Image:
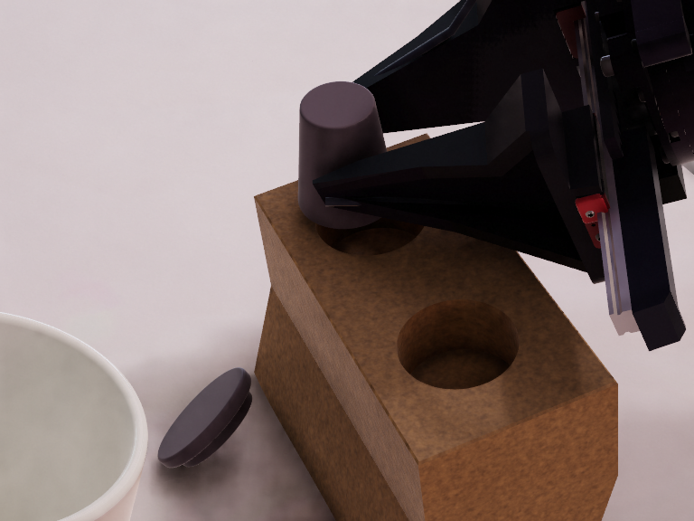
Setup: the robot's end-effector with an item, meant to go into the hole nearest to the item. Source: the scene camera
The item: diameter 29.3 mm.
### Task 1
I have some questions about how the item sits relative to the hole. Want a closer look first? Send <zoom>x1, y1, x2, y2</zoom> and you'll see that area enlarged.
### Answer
<zoom>190, 0, 450, 260</zoom>
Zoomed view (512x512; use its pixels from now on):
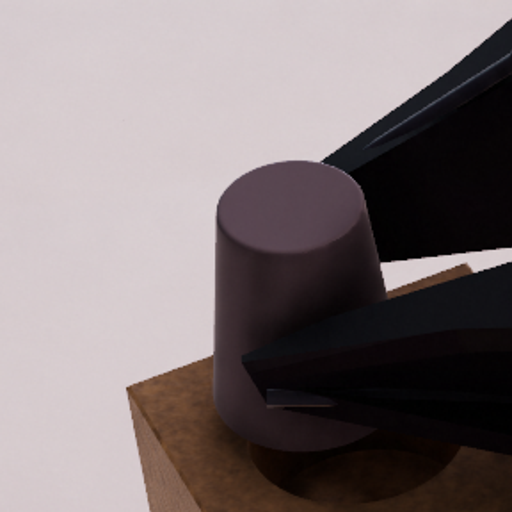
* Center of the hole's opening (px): (356, 426)
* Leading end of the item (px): (309, 384)
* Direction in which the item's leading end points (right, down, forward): [0.08, 0.71, 0.69]
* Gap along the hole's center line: 3.1 mm
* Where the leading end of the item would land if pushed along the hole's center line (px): (311, 400)
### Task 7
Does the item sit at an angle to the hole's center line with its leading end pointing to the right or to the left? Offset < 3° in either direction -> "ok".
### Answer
ok
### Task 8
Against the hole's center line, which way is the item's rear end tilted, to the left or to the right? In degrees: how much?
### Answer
1.5° right
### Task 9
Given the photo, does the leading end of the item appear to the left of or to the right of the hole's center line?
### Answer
Left
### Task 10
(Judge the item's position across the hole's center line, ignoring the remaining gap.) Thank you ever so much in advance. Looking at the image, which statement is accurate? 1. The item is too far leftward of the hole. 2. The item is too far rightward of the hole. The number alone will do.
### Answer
1
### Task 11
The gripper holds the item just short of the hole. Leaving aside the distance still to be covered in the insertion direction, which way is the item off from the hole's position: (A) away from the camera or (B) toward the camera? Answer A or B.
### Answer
A
